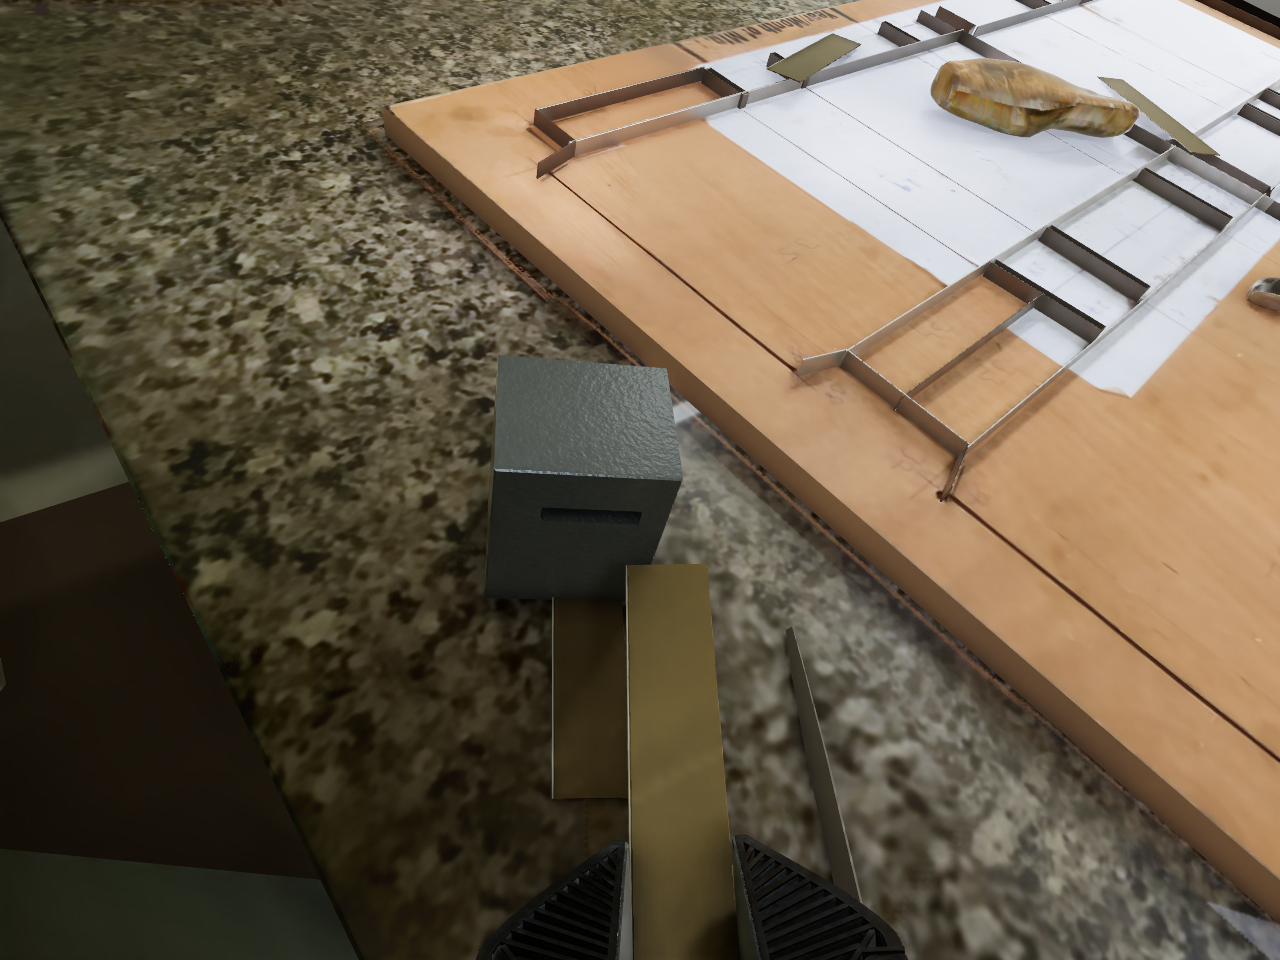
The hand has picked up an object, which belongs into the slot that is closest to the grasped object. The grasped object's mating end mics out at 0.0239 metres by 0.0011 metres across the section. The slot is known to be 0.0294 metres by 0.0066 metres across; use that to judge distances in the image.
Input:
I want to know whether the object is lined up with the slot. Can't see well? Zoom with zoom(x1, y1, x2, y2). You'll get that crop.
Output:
zoom(390, 450, 870, 930)
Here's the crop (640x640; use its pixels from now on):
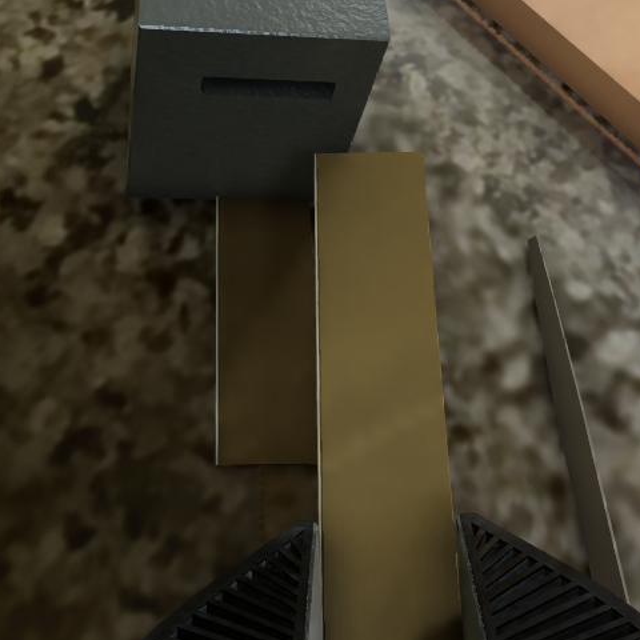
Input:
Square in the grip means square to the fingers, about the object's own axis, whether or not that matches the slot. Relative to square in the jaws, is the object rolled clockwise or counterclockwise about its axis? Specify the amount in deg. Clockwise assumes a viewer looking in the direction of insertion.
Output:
3° clockwise
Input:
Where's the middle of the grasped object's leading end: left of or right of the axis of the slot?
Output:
right
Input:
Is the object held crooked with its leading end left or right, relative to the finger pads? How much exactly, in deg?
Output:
0°
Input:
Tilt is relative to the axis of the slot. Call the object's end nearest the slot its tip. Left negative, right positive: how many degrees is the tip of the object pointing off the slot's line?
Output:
4°
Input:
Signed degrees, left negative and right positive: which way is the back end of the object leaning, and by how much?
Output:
-4°
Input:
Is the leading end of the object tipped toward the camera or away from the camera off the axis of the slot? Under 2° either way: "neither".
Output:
neither
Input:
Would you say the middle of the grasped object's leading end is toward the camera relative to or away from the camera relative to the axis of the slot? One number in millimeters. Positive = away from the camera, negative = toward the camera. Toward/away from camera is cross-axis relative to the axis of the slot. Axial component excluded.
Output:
+10
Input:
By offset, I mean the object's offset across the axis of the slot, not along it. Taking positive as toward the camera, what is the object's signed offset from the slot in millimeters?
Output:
-10 mm
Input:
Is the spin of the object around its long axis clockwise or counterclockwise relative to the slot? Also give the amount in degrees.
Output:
11° counterclockwise
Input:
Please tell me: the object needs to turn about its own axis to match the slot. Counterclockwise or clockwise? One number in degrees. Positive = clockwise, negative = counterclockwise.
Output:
+11
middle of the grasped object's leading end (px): [368, 153]
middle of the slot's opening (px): [268, 88]
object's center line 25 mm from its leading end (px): [373, 258]
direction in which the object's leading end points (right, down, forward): [-0.02, -0.79, 0.61]
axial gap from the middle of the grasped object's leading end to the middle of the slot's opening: 13 mm
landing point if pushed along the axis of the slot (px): [362, 104]
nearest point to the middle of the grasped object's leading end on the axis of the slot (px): [271, 138]
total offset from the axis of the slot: 23 mm
